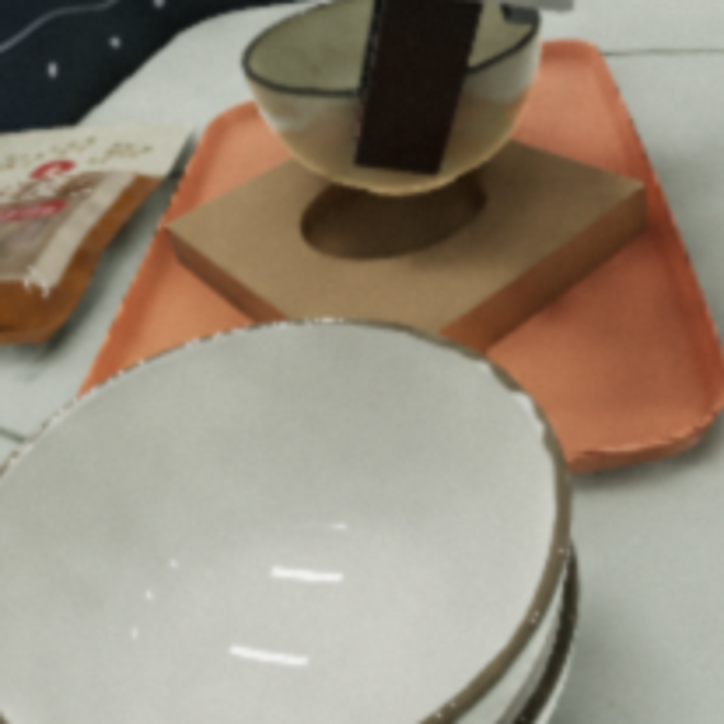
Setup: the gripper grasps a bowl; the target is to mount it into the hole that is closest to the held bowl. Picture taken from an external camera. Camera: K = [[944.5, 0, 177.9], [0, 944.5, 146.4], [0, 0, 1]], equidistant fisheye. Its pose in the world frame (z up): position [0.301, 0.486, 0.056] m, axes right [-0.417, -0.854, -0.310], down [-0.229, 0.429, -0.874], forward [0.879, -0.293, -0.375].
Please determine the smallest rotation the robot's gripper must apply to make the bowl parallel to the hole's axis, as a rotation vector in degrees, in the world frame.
[-4, 2, 0]
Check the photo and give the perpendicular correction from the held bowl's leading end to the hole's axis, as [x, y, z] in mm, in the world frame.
[-6.2, 16.0, 0.0]
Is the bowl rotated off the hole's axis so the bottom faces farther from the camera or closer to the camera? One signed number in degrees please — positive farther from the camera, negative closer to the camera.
0
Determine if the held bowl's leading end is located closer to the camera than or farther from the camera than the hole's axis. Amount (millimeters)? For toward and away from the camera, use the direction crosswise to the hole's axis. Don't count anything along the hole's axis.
Unclear from this view: somewhere between 11.0 mm farther and 23.0 mm farther. A closer look or another angle would help.
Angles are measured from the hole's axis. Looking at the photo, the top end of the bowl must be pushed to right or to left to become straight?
left
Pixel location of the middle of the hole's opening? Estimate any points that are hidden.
(393, 204)
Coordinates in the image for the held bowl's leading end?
(410, 166)
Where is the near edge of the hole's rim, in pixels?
(403, 255)
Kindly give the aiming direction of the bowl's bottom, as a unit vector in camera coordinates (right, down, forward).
[0.24, 0.89, 0.39]
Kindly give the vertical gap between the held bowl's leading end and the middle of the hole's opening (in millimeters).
7.4
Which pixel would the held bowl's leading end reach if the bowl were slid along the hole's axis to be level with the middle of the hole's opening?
(414, 182)
